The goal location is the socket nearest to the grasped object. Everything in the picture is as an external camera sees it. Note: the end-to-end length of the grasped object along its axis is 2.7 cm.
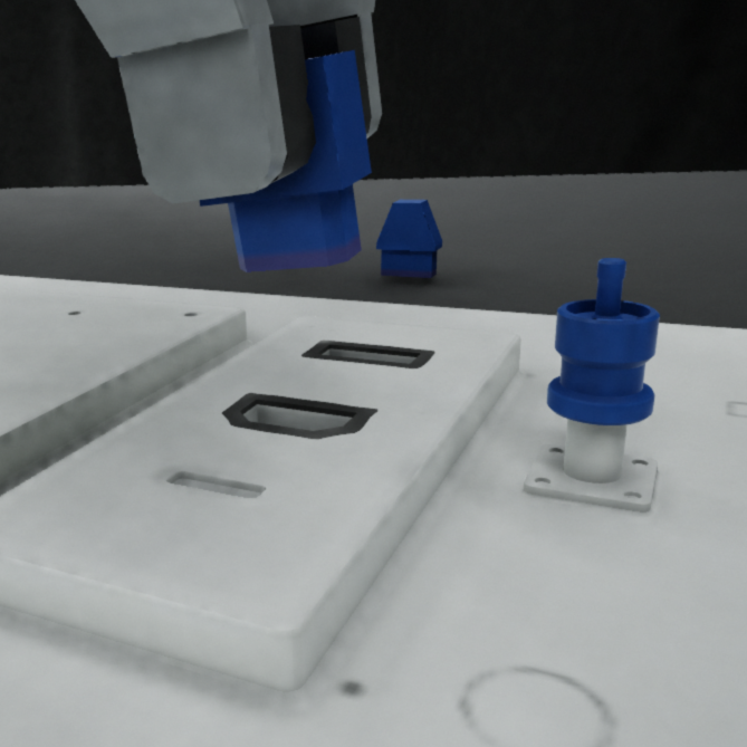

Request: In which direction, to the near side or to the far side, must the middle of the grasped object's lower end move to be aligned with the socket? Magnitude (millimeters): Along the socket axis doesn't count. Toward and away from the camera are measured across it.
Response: far side, 9.3 mm
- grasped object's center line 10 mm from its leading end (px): (286, 192)
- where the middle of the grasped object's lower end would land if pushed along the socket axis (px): (300, 437)
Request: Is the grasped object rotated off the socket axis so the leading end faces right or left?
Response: right
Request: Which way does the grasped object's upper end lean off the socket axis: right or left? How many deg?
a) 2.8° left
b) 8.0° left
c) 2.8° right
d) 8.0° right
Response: b
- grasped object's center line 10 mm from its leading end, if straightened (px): (295, 191)
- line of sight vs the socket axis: 69.1°
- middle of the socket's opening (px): (293, 415)
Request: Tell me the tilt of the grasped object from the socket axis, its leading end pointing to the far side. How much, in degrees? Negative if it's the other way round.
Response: 1.8
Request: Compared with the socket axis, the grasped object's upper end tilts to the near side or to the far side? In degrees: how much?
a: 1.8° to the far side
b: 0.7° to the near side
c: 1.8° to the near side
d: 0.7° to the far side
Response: c
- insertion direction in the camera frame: [0.05, 0.94, 0.32]
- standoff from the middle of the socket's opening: 27.2 mm
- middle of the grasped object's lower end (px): (297, 261)
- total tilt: 8.2°
